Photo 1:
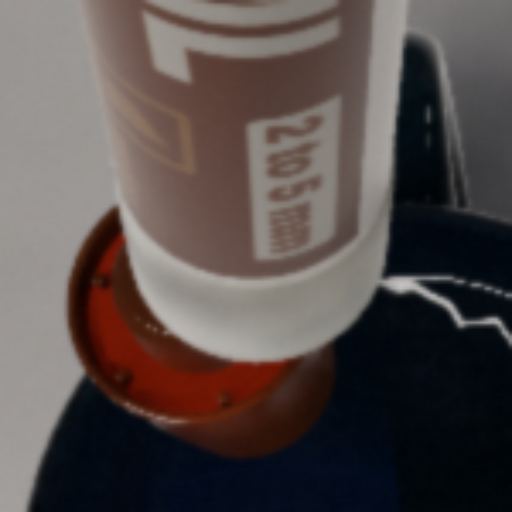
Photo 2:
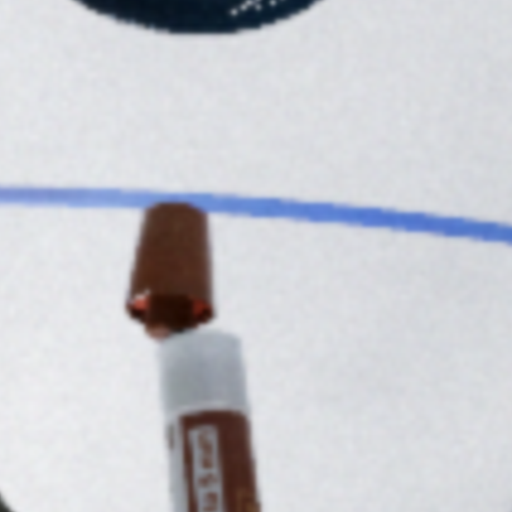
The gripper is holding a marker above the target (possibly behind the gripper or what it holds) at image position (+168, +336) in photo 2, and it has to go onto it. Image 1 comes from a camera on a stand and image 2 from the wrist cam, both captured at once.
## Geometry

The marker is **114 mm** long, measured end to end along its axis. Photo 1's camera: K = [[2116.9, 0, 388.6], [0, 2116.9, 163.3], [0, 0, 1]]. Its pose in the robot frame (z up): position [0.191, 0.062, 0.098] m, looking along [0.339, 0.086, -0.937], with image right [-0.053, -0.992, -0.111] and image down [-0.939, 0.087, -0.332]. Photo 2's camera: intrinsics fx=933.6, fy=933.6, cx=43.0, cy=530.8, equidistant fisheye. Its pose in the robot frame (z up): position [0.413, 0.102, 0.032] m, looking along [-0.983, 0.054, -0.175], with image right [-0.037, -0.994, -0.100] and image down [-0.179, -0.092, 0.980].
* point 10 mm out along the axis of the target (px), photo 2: [165, 381]
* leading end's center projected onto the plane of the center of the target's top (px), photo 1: [263, 250]
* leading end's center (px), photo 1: [258, 241]
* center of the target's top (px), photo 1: [178, 274]

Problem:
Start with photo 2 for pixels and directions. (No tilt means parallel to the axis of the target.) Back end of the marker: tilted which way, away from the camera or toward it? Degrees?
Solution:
Toward the camera, 2°

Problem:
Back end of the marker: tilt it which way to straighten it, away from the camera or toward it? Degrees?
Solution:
Away from the camera, 2°

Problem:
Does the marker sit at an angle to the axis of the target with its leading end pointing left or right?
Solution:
left

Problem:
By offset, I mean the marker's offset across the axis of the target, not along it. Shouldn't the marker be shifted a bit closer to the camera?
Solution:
No

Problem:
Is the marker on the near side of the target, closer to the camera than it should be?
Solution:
Yes
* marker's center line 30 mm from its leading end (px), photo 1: [248, 57]

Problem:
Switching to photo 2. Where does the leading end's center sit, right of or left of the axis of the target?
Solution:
right
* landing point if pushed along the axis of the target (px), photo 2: [199, 336]
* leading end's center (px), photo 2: [198, 347]

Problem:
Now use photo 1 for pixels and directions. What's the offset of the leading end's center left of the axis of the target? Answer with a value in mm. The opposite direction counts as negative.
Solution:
-6

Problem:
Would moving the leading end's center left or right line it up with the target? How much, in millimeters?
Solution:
left, 6 mm

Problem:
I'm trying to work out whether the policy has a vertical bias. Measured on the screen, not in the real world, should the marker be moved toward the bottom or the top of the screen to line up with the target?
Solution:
Bottom
